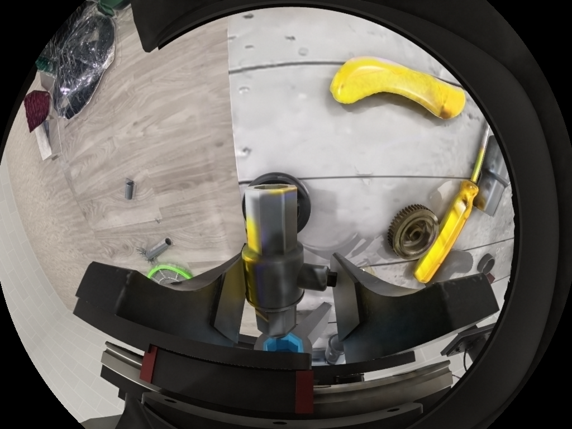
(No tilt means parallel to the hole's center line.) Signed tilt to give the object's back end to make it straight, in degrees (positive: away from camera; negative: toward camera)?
-9°

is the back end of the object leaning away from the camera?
yes

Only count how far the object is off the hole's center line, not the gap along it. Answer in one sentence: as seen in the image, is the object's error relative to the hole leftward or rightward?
Its error is leftward.

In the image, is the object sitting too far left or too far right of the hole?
Left

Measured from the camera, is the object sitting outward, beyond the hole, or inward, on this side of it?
Inward

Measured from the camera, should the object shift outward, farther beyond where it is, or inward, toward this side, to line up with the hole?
Outward

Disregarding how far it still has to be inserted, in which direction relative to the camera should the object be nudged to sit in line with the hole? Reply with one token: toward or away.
away
